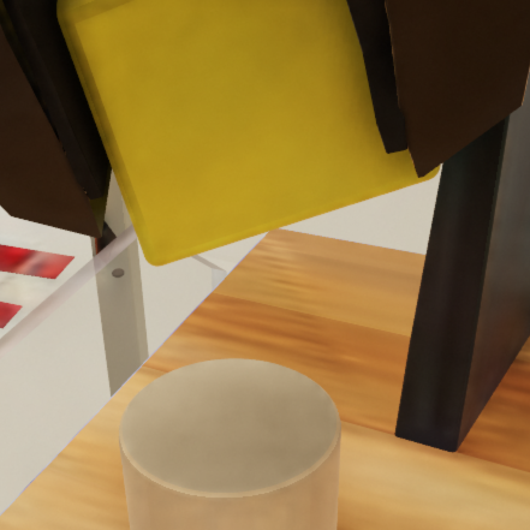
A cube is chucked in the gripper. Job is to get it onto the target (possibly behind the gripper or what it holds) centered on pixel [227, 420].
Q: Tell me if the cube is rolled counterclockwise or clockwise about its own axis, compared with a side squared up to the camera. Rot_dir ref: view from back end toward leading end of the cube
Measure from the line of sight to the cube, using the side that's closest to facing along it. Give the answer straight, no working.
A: Counterclockwise
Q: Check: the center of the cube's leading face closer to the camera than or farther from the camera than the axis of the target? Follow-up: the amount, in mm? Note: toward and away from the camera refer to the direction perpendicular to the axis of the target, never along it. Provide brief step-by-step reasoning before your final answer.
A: Leading end at (268, 158), target at (227, 420)
Gap along the axis ≈ 37.0 mm
Pushed straight on, it lands at (271, 421)
Its miss has a component of 2.7 px closer to the camera
Scale that way ≈ 4.85 px/mm
Offset = 2.7 / 4.85 = 0.6 mm
=> Closer, 0.6 mm
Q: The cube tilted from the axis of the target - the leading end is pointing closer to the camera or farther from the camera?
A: Farther
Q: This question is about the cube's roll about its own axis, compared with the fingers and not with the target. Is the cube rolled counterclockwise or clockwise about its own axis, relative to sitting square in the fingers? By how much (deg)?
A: Counterclockwise, 13°
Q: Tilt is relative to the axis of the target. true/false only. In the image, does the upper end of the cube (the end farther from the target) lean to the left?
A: true
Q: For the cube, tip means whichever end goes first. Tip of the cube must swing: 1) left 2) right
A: 1
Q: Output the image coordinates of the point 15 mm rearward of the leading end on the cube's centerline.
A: (235, 30)
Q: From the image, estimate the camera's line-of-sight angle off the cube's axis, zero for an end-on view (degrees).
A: 61°
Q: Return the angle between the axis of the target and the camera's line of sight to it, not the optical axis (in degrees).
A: 50°
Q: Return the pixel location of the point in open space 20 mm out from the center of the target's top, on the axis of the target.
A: (221, 292)
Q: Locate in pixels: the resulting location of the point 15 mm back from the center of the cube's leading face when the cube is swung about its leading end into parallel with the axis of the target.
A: (267, 19)
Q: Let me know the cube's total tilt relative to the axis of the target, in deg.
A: 13°
